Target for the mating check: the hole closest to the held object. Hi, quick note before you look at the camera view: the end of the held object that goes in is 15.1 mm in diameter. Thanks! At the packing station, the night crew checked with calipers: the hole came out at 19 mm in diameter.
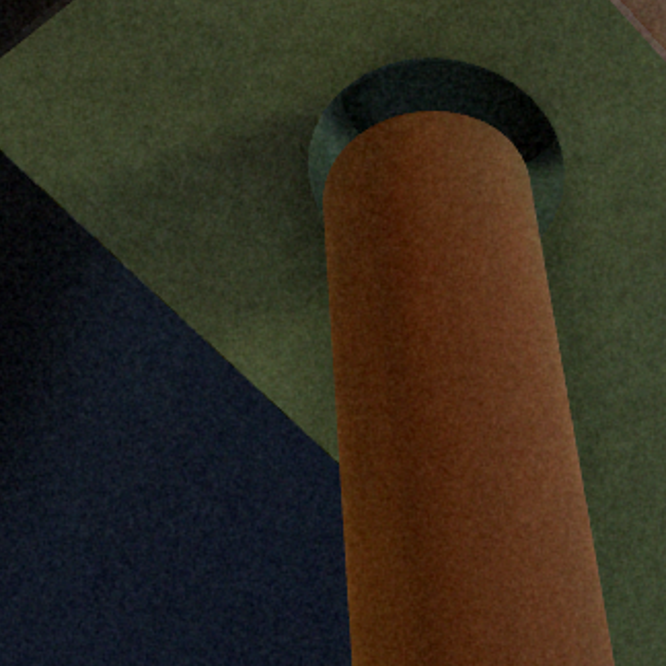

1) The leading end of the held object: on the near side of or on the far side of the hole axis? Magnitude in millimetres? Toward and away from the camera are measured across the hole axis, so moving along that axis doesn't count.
0.3 mm to the near side
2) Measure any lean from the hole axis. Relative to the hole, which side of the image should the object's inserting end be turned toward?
Right
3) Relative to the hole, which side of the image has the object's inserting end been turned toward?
Left
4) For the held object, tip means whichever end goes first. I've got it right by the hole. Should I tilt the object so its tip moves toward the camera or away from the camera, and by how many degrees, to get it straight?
Tip away from the camera, 6°
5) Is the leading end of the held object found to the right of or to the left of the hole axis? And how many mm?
0.4 mm left
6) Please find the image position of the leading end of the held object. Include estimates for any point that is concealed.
(426,191)
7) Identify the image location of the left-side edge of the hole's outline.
(309,145)
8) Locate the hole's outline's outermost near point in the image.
(460,60)
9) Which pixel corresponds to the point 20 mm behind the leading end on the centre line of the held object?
(451,372)
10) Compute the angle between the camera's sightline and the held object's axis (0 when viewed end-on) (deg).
37
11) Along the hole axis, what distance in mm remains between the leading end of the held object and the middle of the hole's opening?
3.6 mm
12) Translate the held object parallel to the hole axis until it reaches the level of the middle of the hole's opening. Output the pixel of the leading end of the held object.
(432,167)
